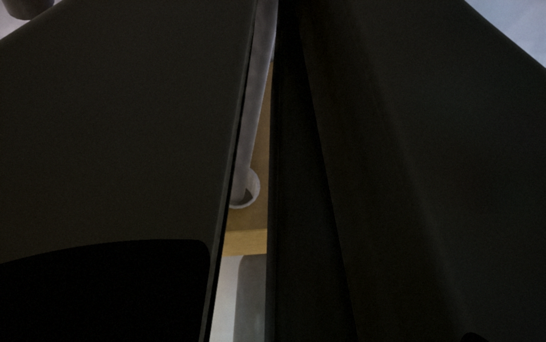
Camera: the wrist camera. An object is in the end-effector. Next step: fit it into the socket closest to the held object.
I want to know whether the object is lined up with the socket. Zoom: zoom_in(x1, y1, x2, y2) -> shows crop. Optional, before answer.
zoom_in(170, 130, 300, 260)
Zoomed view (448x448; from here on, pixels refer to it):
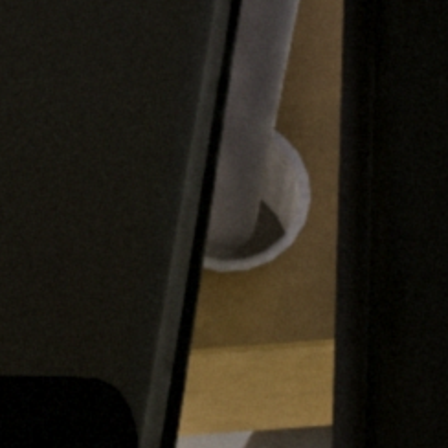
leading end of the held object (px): (223, 219)
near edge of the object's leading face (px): (220, 250)
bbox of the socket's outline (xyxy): [153, 125, 299, 260]
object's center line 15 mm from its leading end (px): (237, 128)
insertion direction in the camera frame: [-0.10, 0.38, 0.92]
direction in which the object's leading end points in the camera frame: [-0.11, 0.40, 0.91]
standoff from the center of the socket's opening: 0.9 mm
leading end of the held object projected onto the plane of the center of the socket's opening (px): (222, 224)
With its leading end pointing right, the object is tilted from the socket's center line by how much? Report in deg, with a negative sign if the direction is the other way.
-1
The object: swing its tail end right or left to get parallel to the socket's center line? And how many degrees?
1° left
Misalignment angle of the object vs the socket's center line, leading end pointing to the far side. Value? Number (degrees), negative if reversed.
-1
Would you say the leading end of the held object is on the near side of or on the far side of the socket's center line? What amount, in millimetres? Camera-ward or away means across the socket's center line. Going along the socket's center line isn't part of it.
2.3 mm to the near side
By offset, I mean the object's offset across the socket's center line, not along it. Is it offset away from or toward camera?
Toward
